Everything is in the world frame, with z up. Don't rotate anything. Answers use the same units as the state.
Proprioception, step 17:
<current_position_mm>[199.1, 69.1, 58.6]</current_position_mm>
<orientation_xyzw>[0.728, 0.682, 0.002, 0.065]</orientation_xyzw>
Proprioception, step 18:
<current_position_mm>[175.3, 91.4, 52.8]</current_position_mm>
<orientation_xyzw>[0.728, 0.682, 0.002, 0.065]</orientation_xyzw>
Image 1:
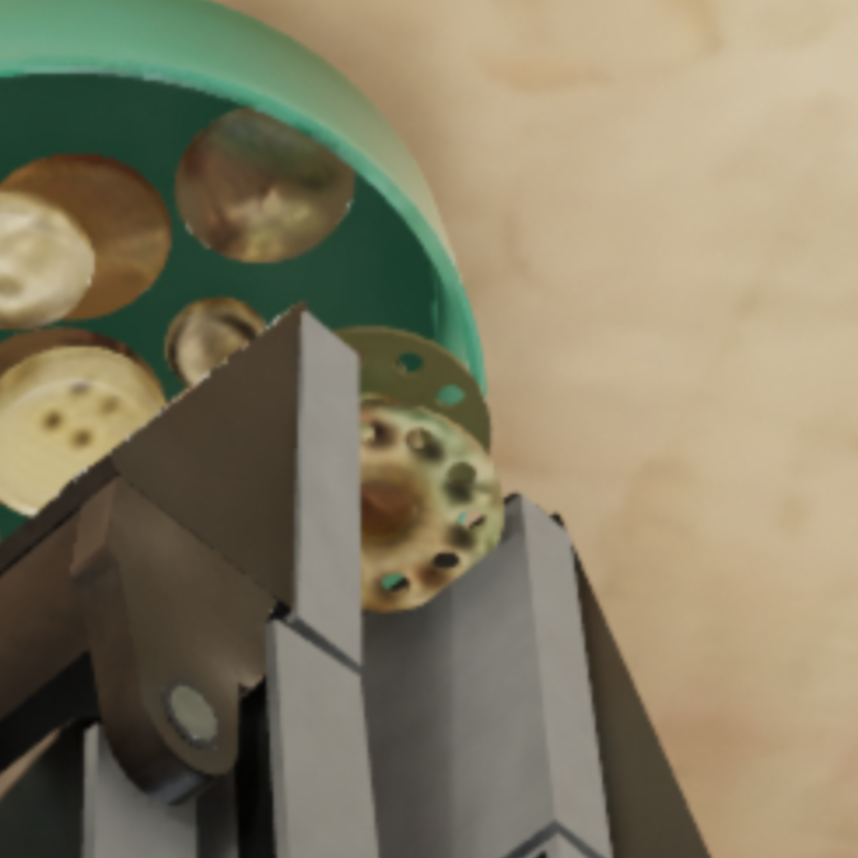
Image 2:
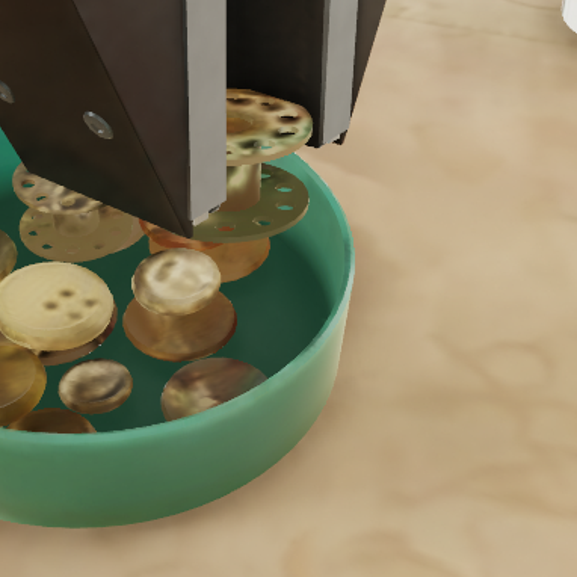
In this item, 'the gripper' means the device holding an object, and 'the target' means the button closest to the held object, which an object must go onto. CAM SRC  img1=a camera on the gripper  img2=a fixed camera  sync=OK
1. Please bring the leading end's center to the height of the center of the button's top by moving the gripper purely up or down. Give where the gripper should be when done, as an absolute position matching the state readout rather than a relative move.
[175.3, 91.4, 12.9]

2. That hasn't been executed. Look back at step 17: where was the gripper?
[199.1, 69.1, 58.6]
